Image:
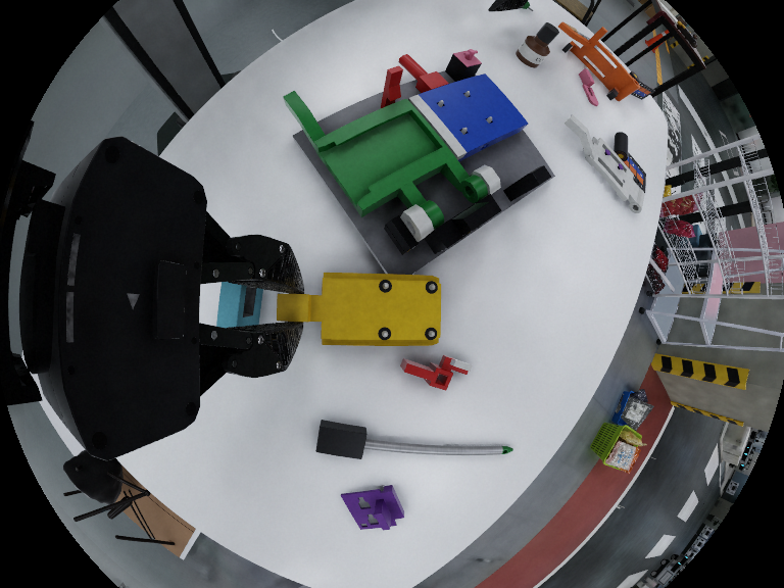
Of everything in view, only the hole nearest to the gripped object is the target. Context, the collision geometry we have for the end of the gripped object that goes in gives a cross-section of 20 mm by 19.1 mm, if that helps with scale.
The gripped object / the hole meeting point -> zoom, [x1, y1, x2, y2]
[160, 200, 360, 400]
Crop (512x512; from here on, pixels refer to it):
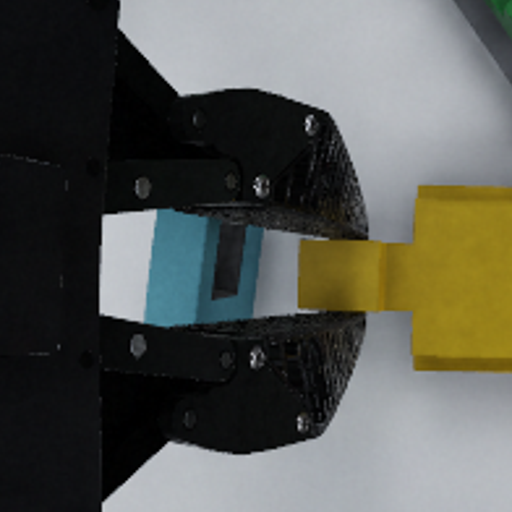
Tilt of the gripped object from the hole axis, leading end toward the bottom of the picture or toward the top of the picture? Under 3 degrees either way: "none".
down
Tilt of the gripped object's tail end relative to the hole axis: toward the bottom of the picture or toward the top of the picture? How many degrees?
up, 7 degrees
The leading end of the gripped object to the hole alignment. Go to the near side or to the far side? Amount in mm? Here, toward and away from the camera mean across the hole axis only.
Can't tell exactly from this view: probably between 0 mm and 10 mm to the far side. I'd look again from closer, or from another side.
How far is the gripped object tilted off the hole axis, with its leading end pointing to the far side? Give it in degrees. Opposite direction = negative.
2
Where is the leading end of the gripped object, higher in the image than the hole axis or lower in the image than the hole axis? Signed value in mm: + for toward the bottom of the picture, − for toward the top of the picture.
1
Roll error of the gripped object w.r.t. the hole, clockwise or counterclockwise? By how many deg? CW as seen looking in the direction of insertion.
clockwise, 3 degrees
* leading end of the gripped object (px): (307, 274)
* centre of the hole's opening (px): (229, 259)
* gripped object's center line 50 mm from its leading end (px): (472, 278)
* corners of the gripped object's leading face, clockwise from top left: (299, 238), (316, 242), (314, 307), (297, 309)
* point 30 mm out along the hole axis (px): (319, 274)
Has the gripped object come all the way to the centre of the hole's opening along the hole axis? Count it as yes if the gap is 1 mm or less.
no
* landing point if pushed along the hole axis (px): (225, 260)
